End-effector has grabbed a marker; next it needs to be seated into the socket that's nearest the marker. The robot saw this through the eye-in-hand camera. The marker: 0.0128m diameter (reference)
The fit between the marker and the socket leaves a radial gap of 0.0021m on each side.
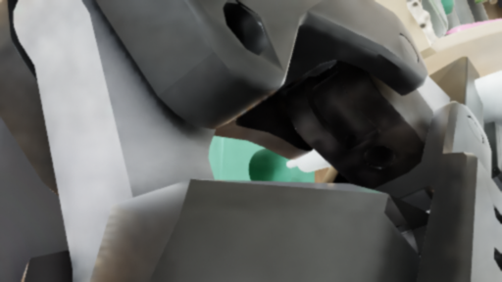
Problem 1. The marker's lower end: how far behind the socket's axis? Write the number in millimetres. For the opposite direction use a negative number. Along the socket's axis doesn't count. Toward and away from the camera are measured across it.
+4
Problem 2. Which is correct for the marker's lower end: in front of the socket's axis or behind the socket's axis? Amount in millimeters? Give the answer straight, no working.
behind, 4 mm
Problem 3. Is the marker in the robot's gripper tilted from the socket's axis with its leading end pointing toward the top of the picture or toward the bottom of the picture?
up
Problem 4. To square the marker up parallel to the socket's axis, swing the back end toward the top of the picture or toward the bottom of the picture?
up
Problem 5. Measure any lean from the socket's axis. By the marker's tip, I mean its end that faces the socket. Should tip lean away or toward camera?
toward
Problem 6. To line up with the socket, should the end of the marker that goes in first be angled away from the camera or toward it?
toward
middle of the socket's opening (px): (270, 172)
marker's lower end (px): (287, 165)
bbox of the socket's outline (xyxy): [248, 148, 291, 197]
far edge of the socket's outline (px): (288, 165)
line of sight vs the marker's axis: 36 deg
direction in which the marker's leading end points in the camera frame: [-0.51, 0.21, 0.83]
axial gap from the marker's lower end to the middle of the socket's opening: 5 mm
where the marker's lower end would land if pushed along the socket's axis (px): (278, 169)
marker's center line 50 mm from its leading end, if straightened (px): (397, 117)
